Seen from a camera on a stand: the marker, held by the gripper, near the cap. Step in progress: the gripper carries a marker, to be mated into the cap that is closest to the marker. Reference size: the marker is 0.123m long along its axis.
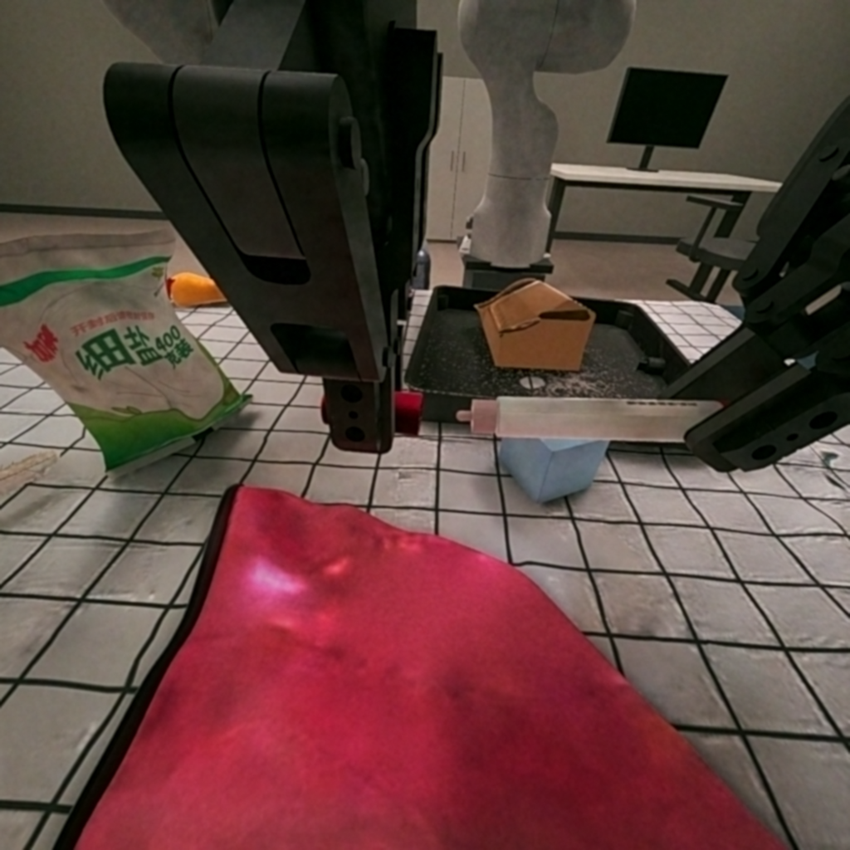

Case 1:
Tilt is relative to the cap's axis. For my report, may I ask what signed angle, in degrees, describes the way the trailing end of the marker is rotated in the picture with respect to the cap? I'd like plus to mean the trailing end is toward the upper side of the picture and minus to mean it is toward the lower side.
+4°
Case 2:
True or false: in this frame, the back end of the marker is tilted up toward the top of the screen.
True
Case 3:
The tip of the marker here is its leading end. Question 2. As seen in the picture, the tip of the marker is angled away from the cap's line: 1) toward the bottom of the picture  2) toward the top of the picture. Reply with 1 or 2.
1
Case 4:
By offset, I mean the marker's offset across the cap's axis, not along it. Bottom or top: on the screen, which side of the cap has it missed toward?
top
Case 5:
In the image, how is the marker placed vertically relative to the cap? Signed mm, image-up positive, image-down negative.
+1 mm
